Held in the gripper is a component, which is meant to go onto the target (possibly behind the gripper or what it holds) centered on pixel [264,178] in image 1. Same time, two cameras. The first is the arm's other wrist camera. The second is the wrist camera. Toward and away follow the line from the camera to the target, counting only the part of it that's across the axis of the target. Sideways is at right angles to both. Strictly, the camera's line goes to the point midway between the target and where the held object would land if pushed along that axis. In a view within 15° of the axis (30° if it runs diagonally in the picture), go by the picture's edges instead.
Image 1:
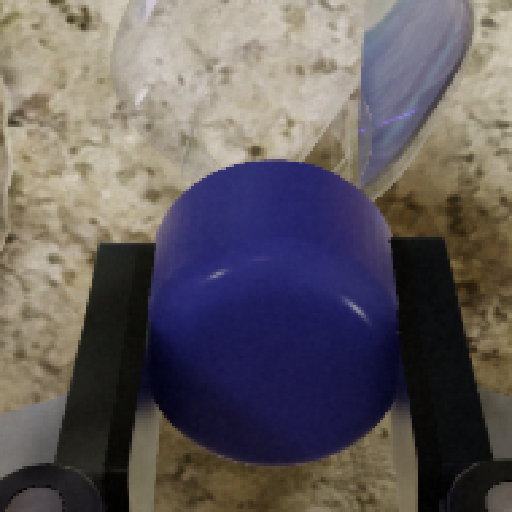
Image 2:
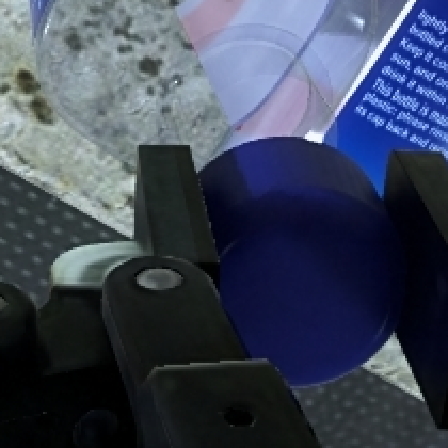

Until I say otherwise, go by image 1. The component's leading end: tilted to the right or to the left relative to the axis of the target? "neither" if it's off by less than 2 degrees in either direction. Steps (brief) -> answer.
Leading end at (273, 265)
20 mm back along its center line: (273, 376)
If it were straight, that would be at (257, 369)
The difference has a component of 17.1 px to the right
At about 9.02 px/mm, that's 17.1 / 9.02 = 1.9 mm
Its back end leans asin(1.9 / 20) = 5° that way, so its leading end points to the left
=> left

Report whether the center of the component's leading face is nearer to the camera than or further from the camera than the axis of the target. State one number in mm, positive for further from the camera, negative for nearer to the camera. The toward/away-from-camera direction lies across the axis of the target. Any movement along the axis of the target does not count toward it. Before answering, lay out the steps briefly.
Image 1: leading end at (273, 265), target at (264, 178)
Image 2: leading end at (276, 232), target at (263, 145)
Let g be the gap along the axis, d the offset away from image 1's camera, and s the offset to the right in image 1
s ≈ 3.3 mm
In image 1 it looks 10.4 mm out along the axis: 0.5 g + 0.87 d - 0.02 s = 10.4
In image 2 it looks 12.3 mm out along the axis: 0.5 g - 0.67 d - 0.55 s = 12.3
Solving: g = 25.1 mm, d = -2.4 mm
=> -2.4

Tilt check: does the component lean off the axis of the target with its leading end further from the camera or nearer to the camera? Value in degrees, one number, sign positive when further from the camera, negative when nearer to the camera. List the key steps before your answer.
If it were straight, the component would be seen about 34° from end-on
It's seen about 36° from end-on
Its back end leans 36 - 34 = 2° further from the camera, so its leading end points nearer to the camera
=> -2
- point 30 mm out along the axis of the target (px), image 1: (241, 300)
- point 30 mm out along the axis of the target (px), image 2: (311, 239)
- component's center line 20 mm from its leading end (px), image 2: (300, 304)
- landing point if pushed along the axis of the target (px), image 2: (240, 155)
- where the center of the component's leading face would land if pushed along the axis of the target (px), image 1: (289, 167)

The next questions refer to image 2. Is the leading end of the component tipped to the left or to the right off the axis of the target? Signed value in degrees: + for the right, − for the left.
+3
